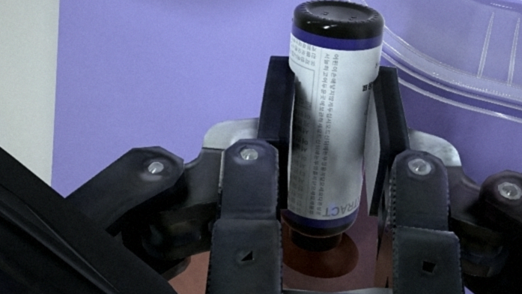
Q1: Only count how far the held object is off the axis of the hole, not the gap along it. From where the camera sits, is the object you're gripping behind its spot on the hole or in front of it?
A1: Behind
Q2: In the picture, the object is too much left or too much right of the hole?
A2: Too much left
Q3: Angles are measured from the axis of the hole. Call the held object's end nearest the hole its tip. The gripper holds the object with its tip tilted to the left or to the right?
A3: The tip is tilted to the right.
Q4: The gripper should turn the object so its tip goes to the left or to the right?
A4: So the tip goes to the left.
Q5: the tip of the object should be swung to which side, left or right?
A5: left
